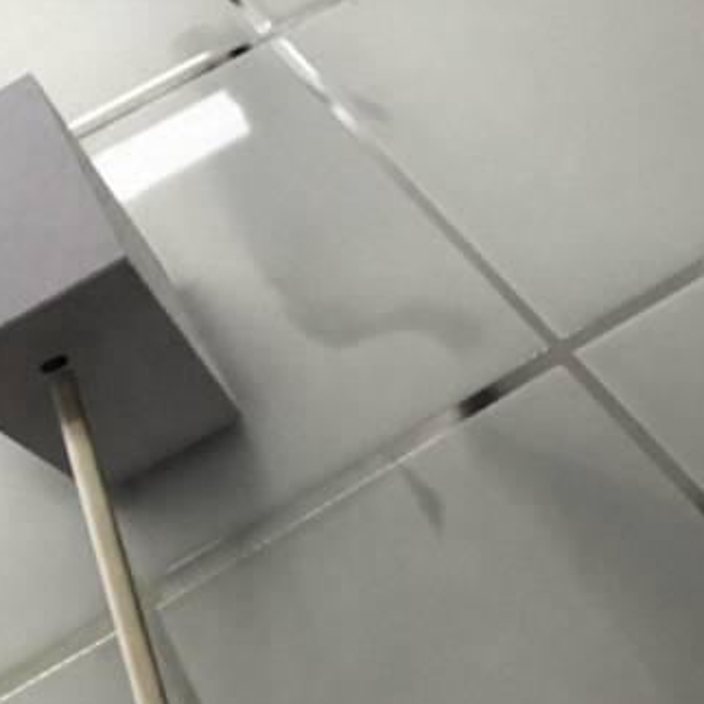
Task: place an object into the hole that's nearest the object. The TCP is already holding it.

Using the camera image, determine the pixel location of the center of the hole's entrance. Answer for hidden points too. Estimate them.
(54, 364)
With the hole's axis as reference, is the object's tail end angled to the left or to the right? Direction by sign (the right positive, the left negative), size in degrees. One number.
-6.5
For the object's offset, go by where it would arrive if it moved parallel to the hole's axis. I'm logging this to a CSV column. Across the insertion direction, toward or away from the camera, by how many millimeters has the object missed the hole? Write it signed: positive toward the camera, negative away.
2.7
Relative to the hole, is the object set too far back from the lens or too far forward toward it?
Too far forward toward the lens, 2.7 mm.
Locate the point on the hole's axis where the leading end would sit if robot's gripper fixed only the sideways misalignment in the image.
(61, 383)
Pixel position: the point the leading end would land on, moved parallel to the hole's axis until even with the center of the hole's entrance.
(53, 357)
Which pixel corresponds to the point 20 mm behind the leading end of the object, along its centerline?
(95, 499)
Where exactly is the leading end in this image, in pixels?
(61, 376)
